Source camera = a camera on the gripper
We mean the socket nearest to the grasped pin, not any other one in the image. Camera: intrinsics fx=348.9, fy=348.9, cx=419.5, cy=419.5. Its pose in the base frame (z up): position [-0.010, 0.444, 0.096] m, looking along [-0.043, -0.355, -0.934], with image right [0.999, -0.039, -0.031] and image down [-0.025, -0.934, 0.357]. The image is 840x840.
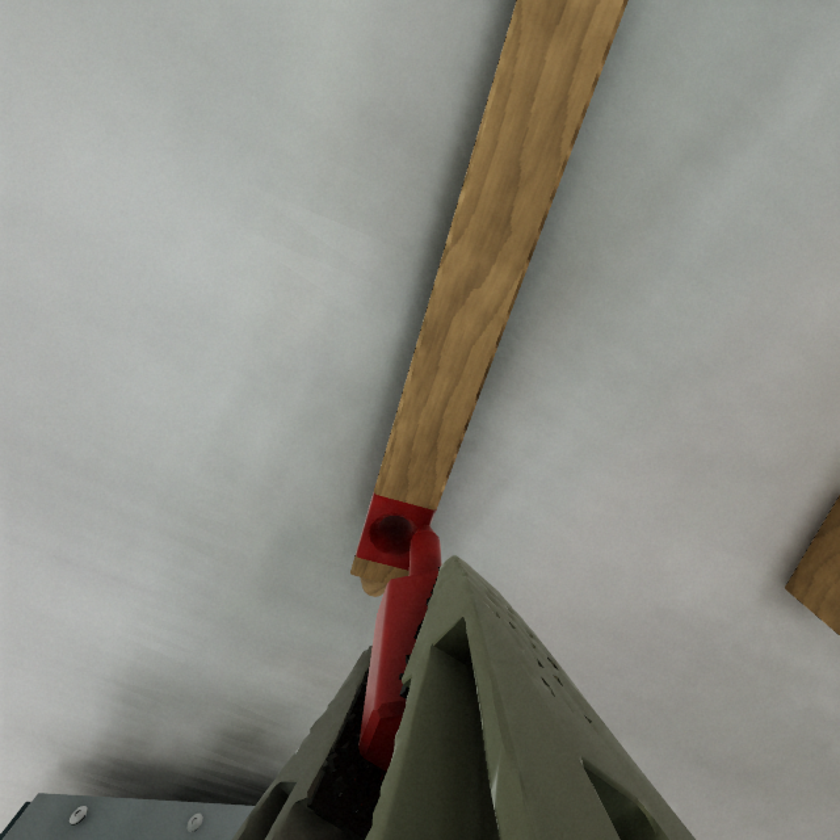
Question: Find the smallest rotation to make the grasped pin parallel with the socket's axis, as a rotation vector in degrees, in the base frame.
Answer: [0, -2, 0]
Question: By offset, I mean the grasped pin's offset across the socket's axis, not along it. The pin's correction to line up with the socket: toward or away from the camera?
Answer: Away
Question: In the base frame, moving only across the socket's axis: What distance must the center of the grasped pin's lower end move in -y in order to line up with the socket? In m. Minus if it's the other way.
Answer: 0.0019
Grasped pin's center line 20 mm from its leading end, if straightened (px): (423, 596)
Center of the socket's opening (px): (394, 534)
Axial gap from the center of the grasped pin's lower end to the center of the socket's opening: 0.0005 m
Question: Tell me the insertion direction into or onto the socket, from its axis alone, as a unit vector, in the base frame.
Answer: [0.00, 0.00, -1.00]
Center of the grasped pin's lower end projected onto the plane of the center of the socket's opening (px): (425, 528)
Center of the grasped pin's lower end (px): (425, 529)
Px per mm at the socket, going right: 4.0
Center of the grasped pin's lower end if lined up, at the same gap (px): (394, 535)
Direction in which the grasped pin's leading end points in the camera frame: [0.00, -0.35, 0.94]
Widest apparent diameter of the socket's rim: 46 px
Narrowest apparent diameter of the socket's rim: 37 px
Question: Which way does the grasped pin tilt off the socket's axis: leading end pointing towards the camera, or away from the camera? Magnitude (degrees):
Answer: 0 degrees
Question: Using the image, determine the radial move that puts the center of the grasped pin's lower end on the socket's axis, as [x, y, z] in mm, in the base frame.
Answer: [-7.8, -1.9, 0.0]
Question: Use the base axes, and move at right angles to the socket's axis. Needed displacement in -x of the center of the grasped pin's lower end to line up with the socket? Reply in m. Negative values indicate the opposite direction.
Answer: 0.0078
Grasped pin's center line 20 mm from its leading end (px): (426, 596)
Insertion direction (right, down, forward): [0.03, -0.36, 0.93]
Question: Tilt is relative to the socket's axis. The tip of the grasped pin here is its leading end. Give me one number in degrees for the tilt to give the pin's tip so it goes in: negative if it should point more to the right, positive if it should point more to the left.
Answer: -2°
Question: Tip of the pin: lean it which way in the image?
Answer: Right
